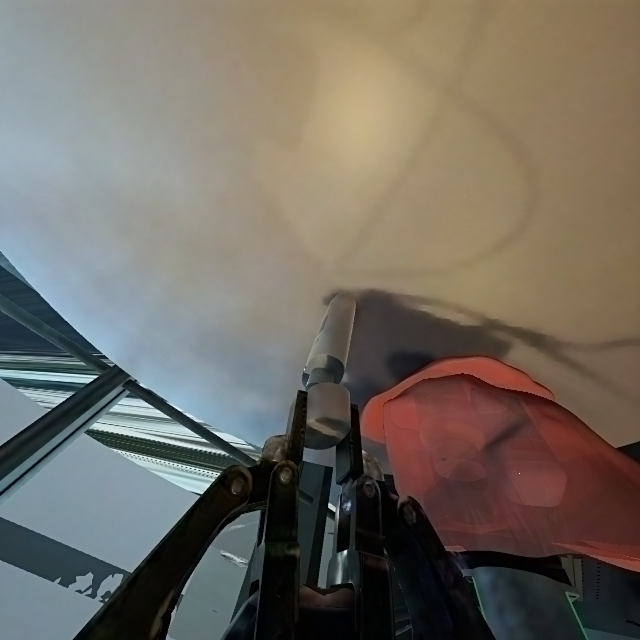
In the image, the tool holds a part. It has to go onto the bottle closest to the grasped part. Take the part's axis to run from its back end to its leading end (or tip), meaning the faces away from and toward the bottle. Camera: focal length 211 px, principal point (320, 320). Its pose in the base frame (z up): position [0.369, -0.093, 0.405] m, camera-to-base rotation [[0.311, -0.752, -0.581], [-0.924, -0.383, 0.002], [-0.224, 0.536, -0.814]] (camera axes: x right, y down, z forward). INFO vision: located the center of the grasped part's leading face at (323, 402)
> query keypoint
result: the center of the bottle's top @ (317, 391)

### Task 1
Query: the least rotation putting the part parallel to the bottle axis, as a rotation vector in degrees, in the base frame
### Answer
[-10, 3, 0]

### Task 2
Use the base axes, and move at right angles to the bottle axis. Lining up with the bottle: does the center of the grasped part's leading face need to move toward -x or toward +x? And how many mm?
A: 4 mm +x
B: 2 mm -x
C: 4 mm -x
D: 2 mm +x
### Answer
C

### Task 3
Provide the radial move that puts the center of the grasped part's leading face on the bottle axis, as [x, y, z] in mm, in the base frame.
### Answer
[-4.3, 4.6, 0.0]

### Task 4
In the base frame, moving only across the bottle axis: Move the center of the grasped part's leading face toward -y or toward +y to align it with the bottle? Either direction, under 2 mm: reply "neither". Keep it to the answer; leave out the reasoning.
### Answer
+y

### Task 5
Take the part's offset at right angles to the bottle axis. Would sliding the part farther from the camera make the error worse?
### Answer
No

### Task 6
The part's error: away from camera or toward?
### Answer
Toward the camera.

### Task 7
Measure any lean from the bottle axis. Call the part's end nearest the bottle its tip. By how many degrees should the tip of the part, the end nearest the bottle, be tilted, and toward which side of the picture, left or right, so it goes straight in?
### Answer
10° to the right

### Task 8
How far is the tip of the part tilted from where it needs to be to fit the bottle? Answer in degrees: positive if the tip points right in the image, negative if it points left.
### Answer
-10°

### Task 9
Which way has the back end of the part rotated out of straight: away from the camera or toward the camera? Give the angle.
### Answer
Away from the camera, 5°

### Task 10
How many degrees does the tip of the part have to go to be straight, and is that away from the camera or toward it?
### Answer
5°, away from the camera

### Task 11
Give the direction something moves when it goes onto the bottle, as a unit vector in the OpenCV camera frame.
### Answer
[0.22, -0.54, 0.81]

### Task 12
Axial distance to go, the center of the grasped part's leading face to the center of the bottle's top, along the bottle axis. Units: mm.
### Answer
9 mm

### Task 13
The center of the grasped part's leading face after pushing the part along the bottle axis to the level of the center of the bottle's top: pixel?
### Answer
(326, 390)

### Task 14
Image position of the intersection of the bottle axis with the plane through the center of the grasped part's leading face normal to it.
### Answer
(314, 402)

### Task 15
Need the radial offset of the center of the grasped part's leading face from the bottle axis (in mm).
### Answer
6
